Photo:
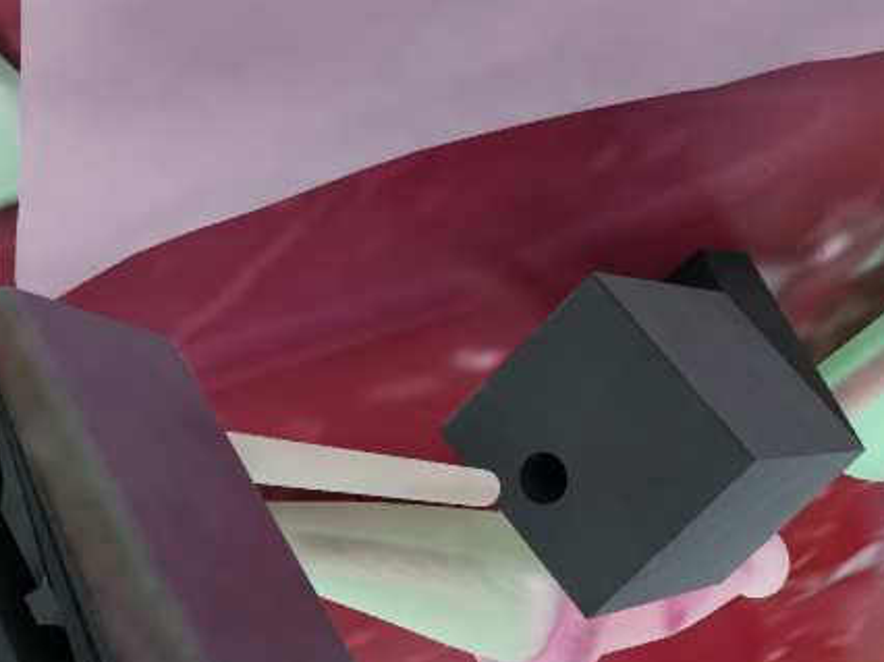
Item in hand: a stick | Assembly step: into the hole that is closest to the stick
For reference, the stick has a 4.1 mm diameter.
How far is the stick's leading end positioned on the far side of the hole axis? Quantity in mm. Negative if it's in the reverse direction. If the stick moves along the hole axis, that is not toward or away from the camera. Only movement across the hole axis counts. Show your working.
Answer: Leading end at (484, 488), hole at (543, 478)
Gap along the axis ≈ 20.2 mm
Pushed straight in, it lands at (557, 481)
Its miss has a component of 13.6 px nearer to the camera
Scale that way ≈ 7.21 px/mm
Offset = 13.6 / 7.21 = 1.9 mm
Final answer: -1.9

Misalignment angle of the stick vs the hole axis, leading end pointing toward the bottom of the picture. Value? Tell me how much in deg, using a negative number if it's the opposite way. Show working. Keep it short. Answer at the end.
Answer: Leading end at (484, 488)
50 mm back along its center line: (262, 460)
If it were straight, that would be at (237, 512)
The difference has a component of 49.3 px toward the top of the picture
At about 11.06 px/mm, that's 49.3 / 11.06 = 4.5 mm
Its tail end leans asin(4.5 / 50) = 5° that way, so its leading end points toward the bottom of the picture
Final answer: 5

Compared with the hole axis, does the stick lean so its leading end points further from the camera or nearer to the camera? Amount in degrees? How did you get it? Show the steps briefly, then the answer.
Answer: If it were straight, the stick would be seen about 27° from end-on
It's seen about 24° from end-on
Its tail end leans 27 - 24 = 3° nearer to the camera, so its leading end points further from the camera
Final answer: 3° further

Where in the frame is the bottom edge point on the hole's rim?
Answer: (545, 505)

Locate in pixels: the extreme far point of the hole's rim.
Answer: (519, 480)

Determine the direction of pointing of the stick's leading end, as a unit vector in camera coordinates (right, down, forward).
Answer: [0.41, 0.16, 0.90]

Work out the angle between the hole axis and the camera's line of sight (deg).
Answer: 25
